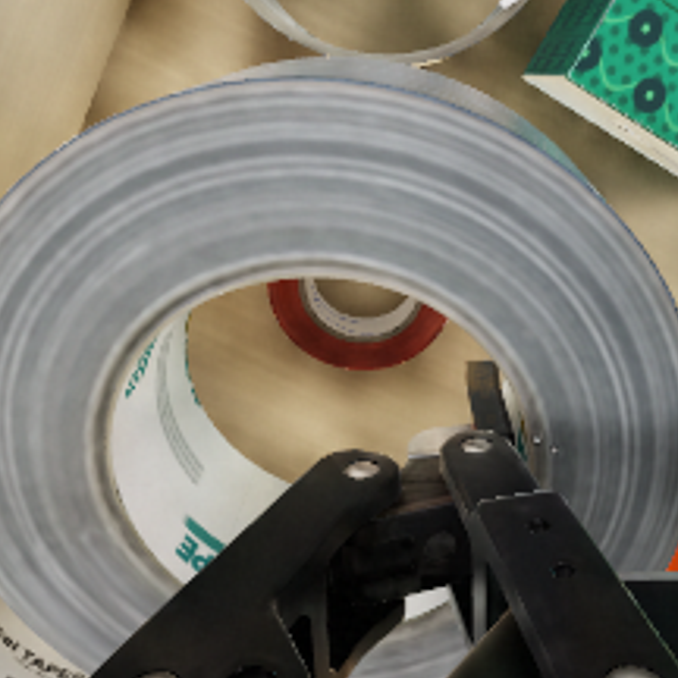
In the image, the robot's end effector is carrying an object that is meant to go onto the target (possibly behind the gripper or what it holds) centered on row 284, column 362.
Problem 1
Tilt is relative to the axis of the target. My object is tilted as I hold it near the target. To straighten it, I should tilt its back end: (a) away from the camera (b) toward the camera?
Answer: b

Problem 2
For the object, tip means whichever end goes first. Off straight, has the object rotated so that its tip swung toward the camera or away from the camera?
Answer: Toward the camera

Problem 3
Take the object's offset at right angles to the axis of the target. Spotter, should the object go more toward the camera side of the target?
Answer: Yes

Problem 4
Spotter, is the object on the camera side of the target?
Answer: No
